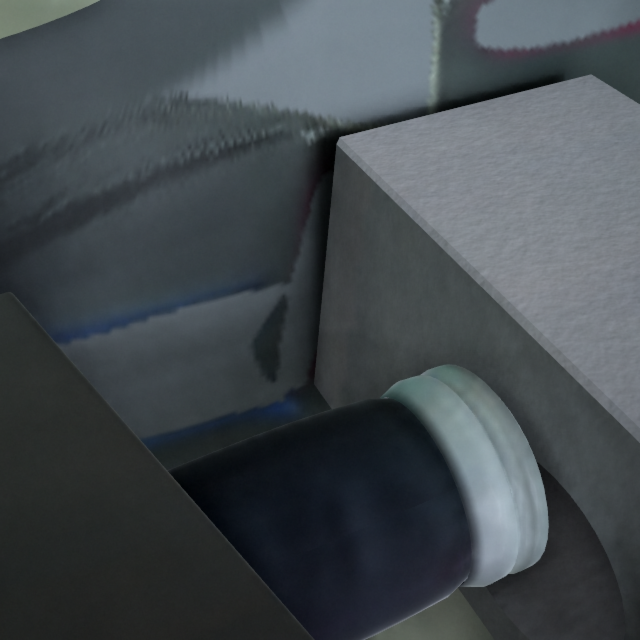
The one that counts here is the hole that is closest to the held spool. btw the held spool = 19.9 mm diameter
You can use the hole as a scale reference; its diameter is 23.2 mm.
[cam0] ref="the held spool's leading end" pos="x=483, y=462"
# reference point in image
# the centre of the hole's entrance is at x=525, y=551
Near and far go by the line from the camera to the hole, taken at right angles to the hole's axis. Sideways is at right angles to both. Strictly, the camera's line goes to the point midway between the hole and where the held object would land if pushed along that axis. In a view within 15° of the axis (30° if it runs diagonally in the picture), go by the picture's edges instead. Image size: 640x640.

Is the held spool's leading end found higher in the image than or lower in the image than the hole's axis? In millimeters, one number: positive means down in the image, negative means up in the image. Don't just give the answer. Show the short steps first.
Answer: Leading end at x=483, y=462, hole at x=525, y=551
Gap along the axis ≈ 1.4 mm
Pushed straight in, it lands at x=494, y=457
Its miss has a component of 97.8 px up in the image
Scale that way ≈ 11.02 px/mm
Offset = 97.8 / 11.02 = 8.9 mm
Answer: -8.9
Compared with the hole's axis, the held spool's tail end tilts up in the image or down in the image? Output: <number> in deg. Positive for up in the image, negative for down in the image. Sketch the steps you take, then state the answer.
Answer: Leading end at x=483, y=462
20 mm back along its center line: x=290, y=541
If it were straight, that would be at x=298, y=554
The difference has a component of 16.0 px up in the image
At about 12.08 px/mm, that's 16.0 / 12.08 = 1.3 mm
Its tail end leans asin(1.3 / 20) = 4° that way, so its leading end points down in the image
Answer: 4
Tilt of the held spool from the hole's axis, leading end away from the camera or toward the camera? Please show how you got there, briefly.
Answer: If it were straight, the held spool would be seen about 60° from end-on
It's seen about 63° from end-on
Its tail end leans 63 - 60 = 3° away from the camera, so its leading end points toward the camera
Answer: Toward
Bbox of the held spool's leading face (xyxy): [427, 362, 554, 564]
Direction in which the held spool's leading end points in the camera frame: [0.91, -0.28, 0.32]
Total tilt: 5°
